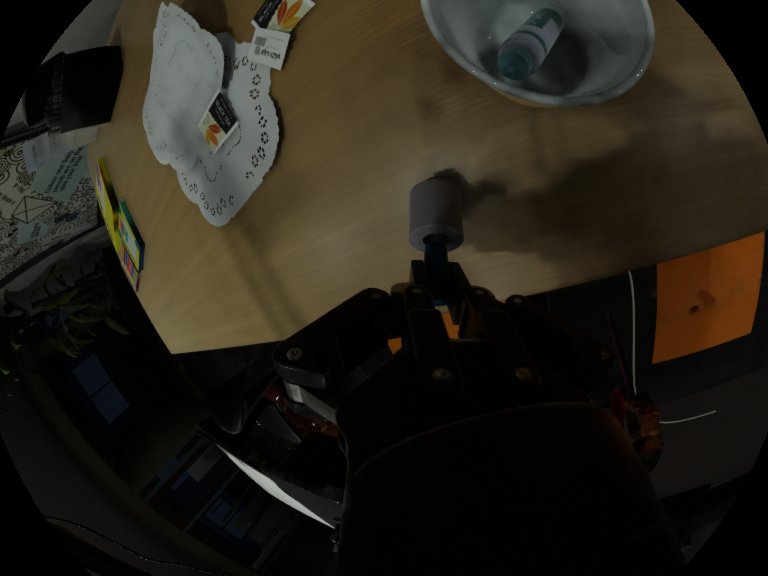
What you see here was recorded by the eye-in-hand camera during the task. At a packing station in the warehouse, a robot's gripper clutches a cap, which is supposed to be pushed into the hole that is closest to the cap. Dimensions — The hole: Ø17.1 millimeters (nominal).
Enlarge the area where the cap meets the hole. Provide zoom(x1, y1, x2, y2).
zoom(360, 180, 490, 310)
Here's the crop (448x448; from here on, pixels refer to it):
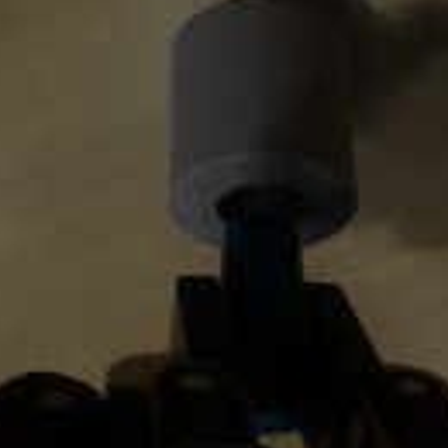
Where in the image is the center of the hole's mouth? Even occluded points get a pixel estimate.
(262, 208)
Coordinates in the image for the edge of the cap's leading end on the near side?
(261, 211)
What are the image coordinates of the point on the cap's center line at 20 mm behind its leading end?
(262, 334)
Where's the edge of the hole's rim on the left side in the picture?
(216, 209)
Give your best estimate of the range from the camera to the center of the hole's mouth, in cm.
18.0 cm
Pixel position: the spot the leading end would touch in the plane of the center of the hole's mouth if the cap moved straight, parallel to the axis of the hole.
(260, 203)
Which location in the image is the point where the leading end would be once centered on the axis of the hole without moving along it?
(263, 235)
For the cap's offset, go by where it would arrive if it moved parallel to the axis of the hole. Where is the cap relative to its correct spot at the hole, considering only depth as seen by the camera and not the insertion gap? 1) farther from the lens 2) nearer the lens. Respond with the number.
2
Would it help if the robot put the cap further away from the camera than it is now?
Yes
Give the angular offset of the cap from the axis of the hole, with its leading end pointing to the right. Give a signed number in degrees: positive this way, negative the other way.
0
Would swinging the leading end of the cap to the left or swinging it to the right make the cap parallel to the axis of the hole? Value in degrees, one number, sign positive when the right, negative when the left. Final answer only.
0
